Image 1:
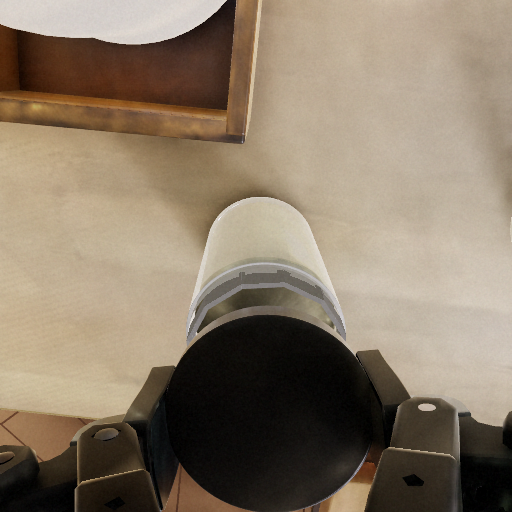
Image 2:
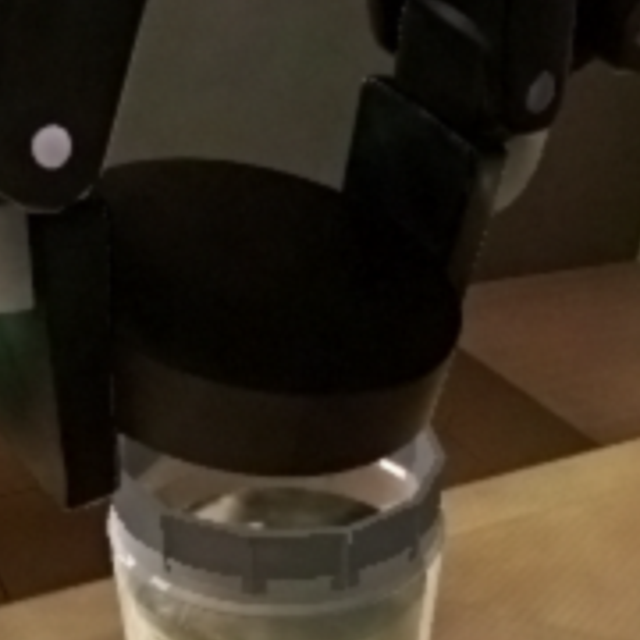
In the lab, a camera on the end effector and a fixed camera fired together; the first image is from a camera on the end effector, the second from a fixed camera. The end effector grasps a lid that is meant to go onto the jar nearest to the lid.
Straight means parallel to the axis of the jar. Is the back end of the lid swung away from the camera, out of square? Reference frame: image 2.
No
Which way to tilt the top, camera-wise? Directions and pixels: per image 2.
Away from the camera.
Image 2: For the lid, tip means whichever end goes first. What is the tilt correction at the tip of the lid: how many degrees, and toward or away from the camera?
11.8° toward the camera
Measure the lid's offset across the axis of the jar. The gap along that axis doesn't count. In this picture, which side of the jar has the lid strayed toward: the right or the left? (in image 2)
It has strayed toward the left.
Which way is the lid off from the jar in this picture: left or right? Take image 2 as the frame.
left
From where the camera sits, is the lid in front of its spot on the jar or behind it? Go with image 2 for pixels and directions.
behind
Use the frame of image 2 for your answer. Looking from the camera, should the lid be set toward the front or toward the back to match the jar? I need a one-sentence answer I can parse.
It should be set toward the front.
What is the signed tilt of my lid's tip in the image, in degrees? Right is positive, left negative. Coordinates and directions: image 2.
-8.1°
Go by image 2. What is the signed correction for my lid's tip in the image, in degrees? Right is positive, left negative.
8.1°
